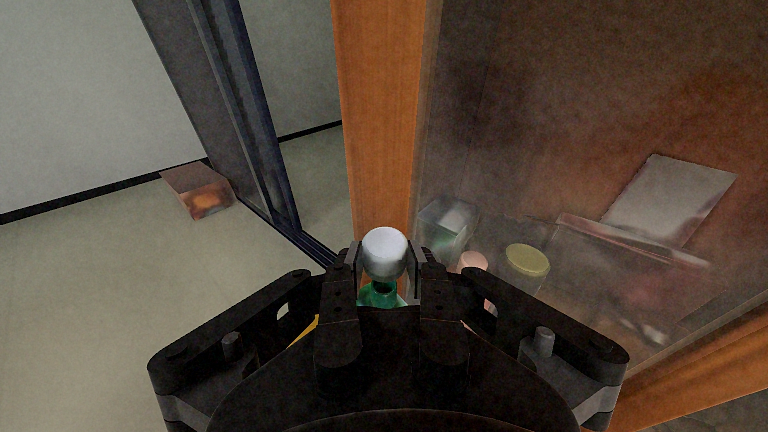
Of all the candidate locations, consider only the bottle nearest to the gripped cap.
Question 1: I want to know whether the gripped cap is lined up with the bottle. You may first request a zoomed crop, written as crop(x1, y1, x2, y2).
crop(330, 190, 460, 320)
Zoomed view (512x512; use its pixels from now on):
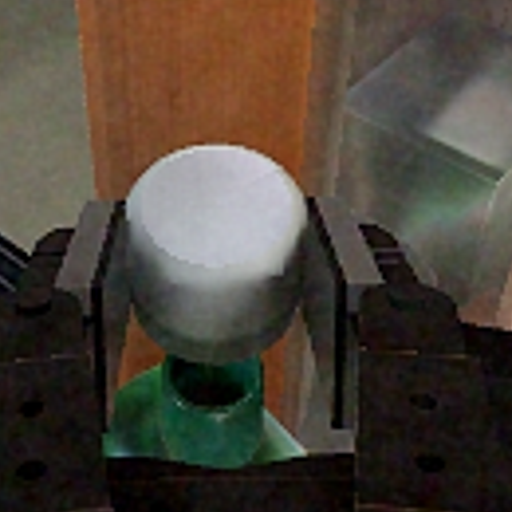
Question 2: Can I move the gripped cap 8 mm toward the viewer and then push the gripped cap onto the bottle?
Not yet. That move goes the wrong way. Swing the gripped cap's top 6.1° away from the viewer, pivoting on its leading end. Shift the gripped cap 8 mm away from the viewer. Then slide it straight on.
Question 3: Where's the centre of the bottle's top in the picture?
[212, 371]
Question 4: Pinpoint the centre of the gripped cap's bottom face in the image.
[215, 288]
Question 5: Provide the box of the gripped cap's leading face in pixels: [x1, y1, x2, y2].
[130, 221, 299, 364]
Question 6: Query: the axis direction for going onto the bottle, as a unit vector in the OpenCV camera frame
[0.00, 0.79, 0.61]
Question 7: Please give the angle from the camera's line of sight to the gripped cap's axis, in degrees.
34.7°
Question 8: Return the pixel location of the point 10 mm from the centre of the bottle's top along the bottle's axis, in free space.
[213, 341]
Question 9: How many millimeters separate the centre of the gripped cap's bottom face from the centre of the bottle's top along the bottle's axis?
36 mm
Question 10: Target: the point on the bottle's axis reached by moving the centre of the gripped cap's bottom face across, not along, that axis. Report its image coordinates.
[213, 255]
